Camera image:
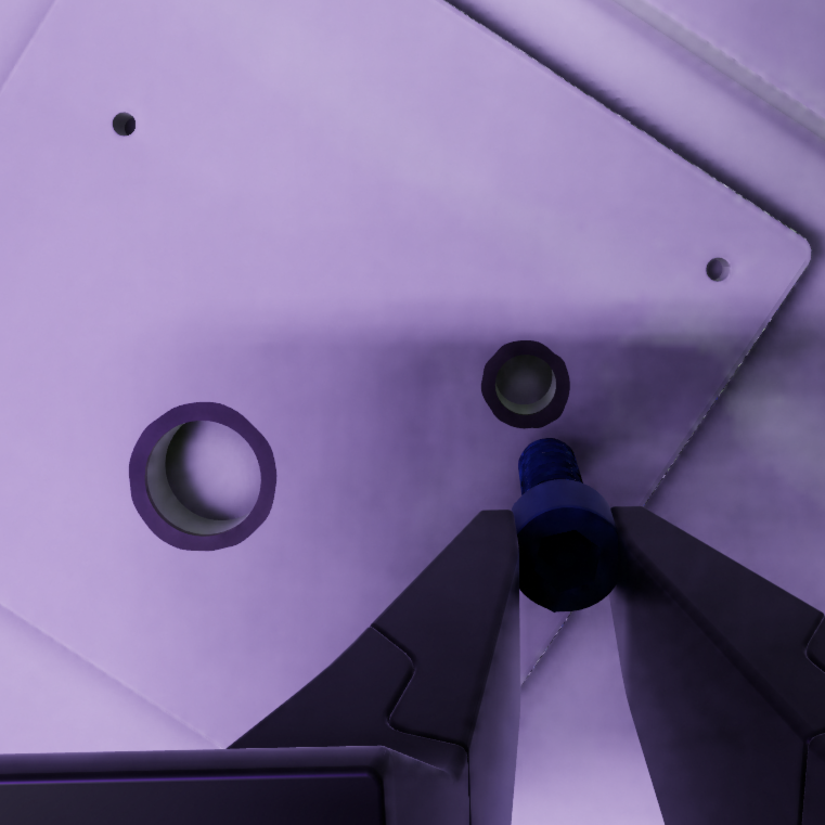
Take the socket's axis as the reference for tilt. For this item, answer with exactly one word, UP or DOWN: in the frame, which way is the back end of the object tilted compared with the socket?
DOWN

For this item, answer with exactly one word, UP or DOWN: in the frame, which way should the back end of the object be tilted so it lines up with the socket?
UP

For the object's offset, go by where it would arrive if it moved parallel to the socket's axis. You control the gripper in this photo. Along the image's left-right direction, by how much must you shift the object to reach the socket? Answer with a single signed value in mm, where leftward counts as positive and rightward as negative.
+3.0 mm

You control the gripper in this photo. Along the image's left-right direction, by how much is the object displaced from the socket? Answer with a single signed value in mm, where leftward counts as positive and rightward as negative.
-3.0 mm

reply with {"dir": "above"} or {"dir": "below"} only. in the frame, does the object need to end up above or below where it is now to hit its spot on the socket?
{"dir": "above"}

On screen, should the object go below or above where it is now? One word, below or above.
above

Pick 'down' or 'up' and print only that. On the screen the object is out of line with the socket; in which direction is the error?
down
